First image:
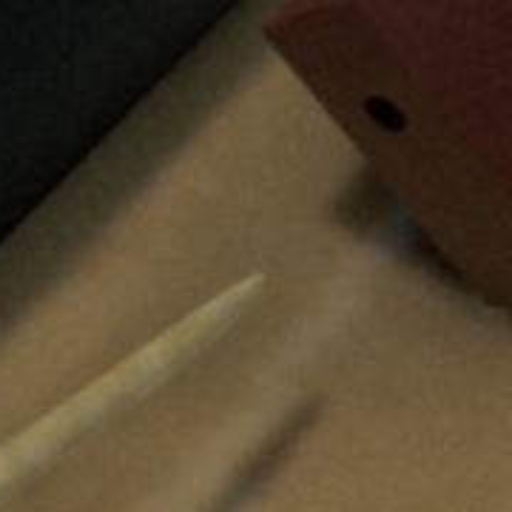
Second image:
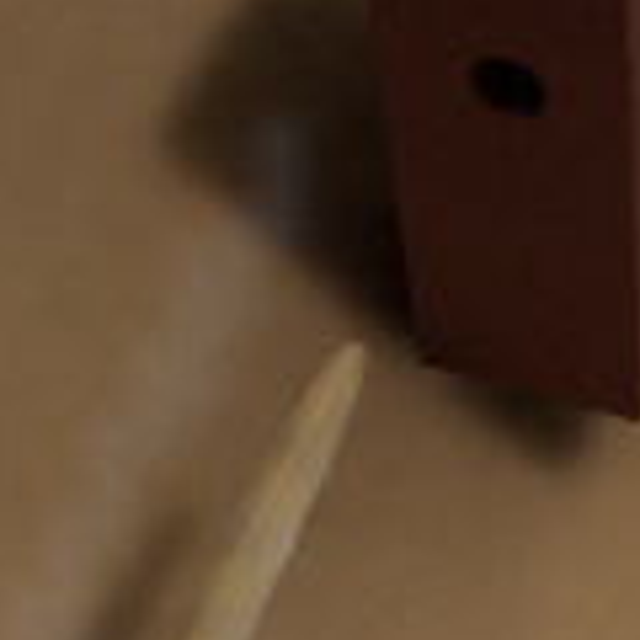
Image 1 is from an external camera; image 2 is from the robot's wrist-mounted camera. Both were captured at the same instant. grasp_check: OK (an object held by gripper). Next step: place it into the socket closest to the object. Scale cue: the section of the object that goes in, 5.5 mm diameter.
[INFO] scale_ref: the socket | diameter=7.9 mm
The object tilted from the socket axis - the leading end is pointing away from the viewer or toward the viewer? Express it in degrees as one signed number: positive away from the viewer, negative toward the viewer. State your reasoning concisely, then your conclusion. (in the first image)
If it were straight, the object would be seen about 73° from end-on
It's seen about 62° from end-on
Its tail end leans 73 - 62 = 11° toward the viewer, so its leading end points away from the viewer
So: +11

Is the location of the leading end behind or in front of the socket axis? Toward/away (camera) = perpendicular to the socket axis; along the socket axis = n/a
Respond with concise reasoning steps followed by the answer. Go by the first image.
The first image: leading end at (264, 278), socket at (385, 114)
The second image: leading end at (355, 348), socket at (508, 86)
Let g be the gap along the axis, d the offset away from the first image's camera, and s the offset to the right in the first image
s ≈ 1.3 mm
In the first image it looks 30.0 mm out along the axis: 0.86 g + 0.51 d = 30.0
In the second image it looks -1.8 mm across the axis (right is positive): -0.69 d + 0.73 s = -1.8
Solving: g = 32.5 mm, d = 4.0 mm
So: Behind
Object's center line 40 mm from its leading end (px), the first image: (49, 440)
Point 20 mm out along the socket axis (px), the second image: (432, 238)
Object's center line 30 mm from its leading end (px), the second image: (250, 557)
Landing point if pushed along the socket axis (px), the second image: (481, 100)
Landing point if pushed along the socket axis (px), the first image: (383, 128)

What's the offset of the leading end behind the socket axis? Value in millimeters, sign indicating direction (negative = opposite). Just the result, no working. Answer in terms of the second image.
+3.8
